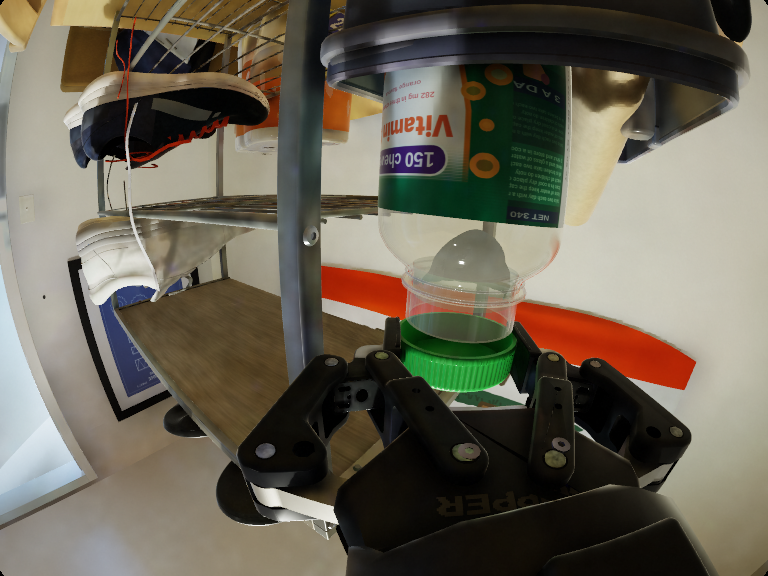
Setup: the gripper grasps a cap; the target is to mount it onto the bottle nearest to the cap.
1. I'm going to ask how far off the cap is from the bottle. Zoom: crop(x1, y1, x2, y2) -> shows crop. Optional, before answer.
crop(390, 240, 570, 420)
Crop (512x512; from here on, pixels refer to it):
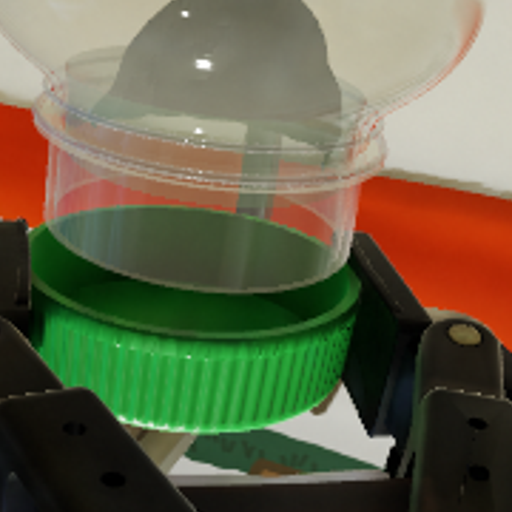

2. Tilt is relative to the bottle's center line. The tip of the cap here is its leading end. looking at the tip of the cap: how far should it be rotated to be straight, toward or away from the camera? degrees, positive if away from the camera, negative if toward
-3°

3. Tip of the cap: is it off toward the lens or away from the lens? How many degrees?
Away from the lens, 3°

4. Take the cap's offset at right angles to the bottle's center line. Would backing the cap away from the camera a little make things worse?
Yes

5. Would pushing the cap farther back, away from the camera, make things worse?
Yes

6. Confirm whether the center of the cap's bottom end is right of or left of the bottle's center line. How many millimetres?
left, 0.5 mm

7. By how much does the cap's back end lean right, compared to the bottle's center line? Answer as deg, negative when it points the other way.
1

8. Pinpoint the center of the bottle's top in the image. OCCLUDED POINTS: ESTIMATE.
[197, 225]

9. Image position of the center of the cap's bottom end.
[189, 260]

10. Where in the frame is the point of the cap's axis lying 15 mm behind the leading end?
[179, 339]

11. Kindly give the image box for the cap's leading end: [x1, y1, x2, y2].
[14, 203, 361, 339]

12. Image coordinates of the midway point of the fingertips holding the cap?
[172, 261]

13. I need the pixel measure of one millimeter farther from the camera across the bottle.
2.3

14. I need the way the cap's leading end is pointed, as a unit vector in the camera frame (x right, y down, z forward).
[0.03, -0.97, -0.25]

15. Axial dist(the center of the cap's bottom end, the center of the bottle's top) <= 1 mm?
no

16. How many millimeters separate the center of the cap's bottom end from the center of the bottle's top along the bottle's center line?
8.1 mm

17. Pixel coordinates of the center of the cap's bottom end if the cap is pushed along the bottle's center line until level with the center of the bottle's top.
[195, 216]

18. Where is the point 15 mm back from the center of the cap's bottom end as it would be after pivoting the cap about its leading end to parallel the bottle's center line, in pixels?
[178, 337]

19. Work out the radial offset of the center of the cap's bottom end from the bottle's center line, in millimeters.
3.8 mm
